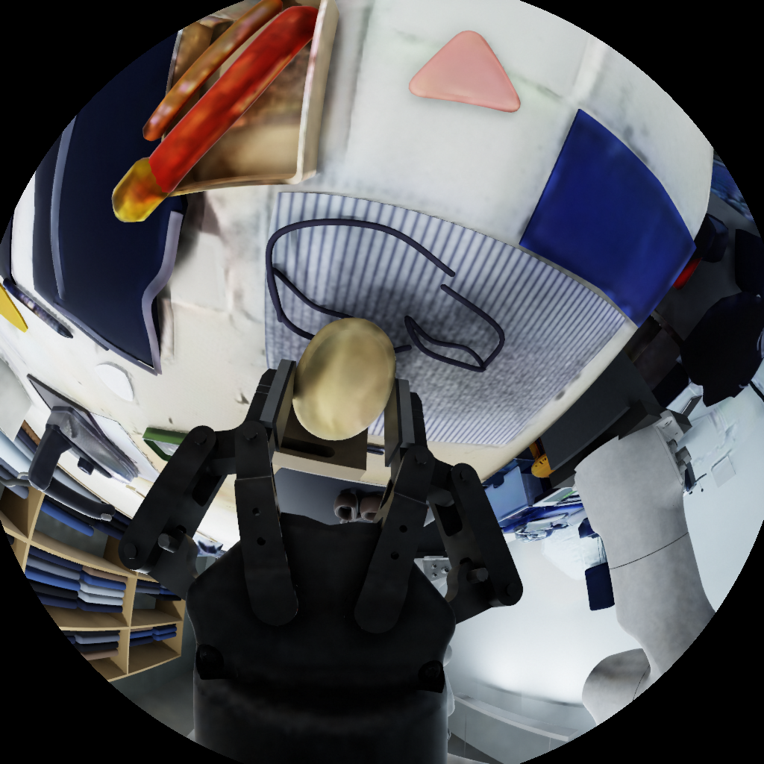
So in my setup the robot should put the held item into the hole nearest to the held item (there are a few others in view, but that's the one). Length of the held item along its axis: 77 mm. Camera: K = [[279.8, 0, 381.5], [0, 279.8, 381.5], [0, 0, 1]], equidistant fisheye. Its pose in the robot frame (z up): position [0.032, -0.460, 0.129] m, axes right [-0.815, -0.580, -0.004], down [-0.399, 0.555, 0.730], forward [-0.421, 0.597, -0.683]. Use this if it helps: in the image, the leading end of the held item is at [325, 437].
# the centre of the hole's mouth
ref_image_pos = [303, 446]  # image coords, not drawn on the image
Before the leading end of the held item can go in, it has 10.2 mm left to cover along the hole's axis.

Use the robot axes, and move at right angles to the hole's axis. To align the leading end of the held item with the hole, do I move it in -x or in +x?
+x
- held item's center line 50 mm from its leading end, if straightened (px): [347, 382]
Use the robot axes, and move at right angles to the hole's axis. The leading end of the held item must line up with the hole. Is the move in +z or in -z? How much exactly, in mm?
+z, 3 mm
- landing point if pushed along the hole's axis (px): [321, 445]
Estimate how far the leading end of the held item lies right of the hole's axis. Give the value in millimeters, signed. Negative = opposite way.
10
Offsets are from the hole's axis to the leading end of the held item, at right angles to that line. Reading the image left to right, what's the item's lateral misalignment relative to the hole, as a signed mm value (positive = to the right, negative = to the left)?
+10 mm
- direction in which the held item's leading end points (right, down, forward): [-0.34, 0.74, 0.58]
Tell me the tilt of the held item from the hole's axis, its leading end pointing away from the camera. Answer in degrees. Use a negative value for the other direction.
-8
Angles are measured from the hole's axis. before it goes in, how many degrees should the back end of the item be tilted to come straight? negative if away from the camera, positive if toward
+8°
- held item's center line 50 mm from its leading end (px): [347, 370]
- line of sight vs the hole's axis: 28 degrees
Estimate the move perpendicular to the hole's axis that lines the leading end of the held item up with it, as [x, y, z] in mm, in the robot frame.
[10.5, 2.8, 3.3]
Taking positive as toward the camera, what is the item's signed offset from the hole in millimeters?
-5 mm
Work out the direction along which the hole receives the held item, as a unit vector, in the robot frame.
[-0.25, 0.97, 0.00]
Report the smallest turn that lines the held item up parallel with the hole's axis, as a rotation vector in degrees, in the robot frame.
[-8, -2, -1]
